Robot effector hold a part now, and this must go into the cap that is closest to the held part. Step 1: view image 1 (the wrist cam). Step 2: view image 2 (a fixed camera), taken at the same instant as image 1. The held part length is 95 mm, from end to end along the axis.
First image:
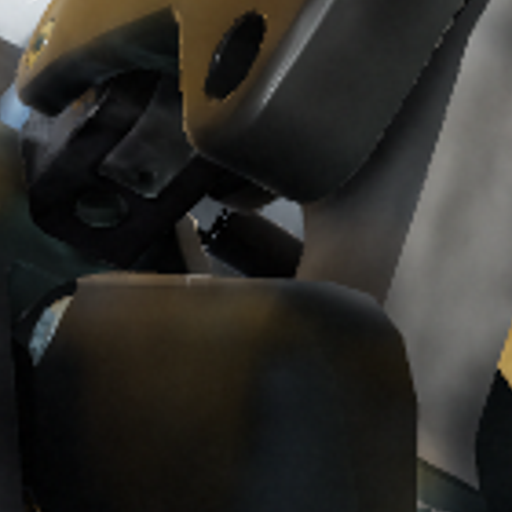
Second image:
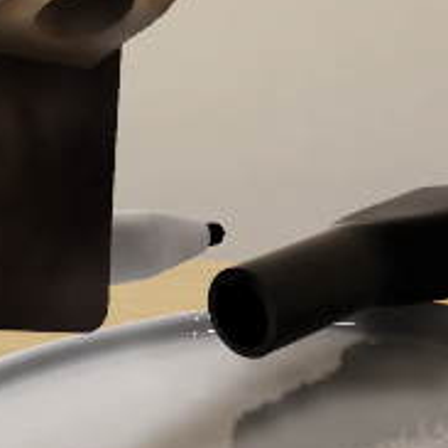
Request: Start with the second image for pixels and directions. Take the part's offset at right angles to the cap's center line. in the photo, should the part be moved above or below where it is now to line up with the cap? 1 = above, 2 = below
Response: 2
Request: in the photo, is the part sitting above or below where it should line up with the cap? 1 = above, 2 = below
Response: 1
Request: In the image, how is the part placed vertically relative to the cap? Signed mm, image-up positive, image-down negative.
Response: +8.4 mm
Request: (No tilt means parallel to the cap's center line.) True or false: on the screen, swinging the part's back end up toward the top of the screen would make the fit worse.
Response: True
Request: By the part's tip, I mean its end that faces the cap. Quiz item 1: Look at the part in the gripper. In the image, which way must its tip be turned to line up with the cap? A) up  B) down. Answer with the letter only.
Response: A
